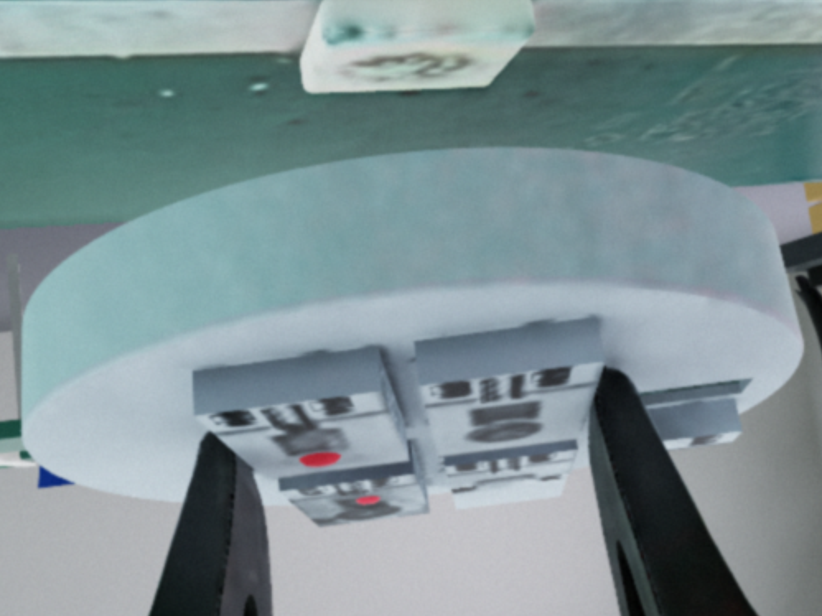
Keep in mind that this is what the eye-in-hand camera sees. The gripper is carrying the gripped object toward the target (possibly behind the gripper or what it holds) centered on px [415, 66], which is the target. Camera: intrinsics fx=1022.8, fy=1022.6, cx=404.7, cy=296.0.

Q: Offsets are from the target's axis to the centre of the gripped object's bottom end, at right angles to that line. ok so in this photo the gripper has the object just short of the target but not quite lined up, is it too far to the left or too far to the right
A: too far to the left

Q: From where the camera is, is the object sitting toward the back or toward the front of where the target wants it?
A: back

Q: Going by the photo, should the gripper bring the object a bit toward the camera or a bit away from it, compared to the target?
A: A bit toward the camera, 7.6 mm.

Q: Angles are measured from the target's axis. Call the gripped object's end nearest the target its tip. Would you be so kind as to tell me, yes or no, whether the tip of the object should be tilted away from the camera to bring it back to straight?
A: No
